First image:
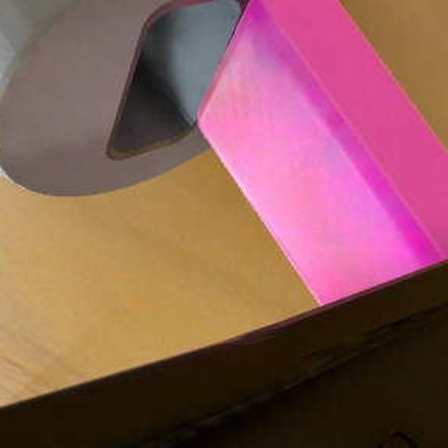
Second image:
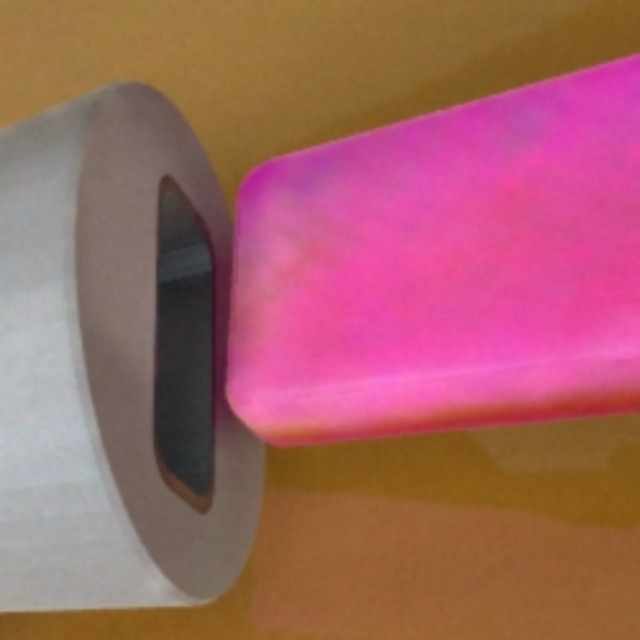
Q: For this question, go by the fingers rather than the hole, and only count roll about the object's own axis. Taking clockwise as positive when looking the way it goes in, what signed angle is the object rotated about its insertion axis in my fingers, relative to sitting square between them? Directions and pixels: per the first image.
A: -9°
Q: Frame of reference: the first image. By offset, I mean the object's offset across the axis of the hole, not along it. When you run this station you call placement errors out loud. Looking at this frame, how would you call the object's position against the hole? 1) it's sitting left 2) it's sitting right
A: 2
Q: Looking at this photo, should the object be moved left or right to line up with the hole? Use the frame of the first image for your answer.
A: It should be moved left.
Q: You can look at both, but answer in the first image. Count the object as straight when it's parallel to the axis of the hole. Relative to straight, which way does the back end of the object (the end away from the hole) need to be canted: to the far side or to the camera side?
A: Camera side
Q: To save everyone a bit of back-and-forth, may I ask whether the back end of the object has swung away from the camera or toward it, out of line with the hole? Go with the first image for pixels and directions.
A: Away
